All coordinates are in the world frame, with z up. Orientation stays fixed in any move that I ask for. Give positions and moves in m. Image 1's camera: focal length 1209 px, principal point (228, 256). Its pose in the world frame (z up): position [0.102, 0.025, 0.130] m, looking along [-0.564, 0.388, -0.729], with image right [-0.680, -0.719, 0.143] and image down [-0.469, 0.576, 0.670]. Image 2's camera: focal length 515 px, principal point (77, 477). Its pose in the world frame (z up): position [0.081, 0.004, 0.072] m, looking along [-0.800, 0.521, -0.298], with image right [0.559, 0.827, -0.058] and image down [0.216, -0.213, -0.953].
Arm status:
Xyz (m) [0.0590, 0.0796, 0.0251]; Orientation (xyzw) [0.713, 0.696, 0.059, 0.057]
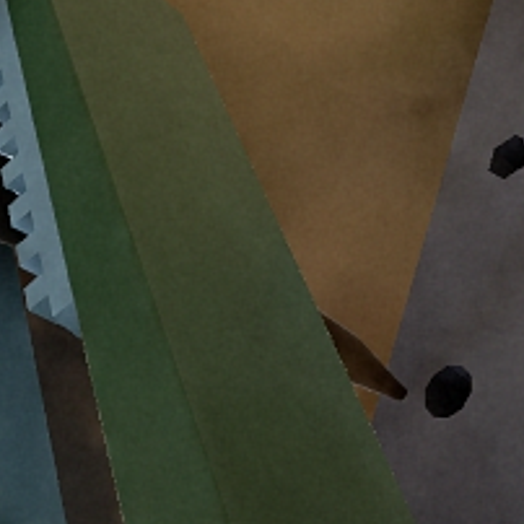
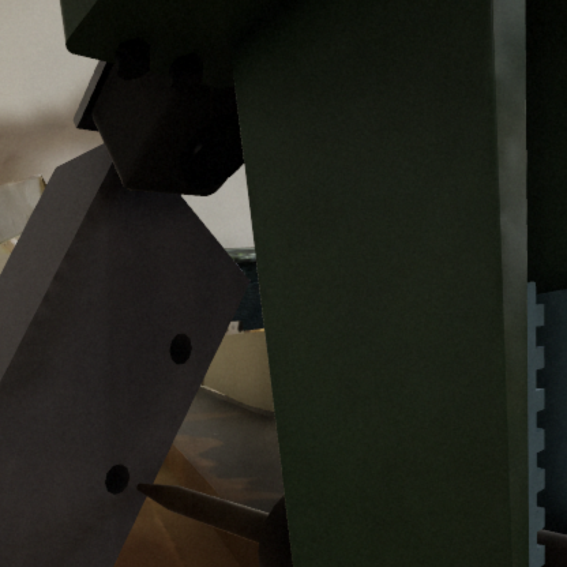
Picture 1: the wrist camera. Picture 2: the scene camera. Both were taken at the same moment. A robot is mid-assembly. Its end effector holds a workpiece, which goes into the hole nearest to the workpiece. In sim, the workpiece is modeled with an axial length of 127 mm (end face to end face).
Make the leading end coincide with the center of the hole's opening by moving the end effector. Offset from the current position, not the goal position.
[-0.0012, -0.0057, 0.0029]
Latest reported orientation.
[0.713, 0.696, 0.059, 0.057]
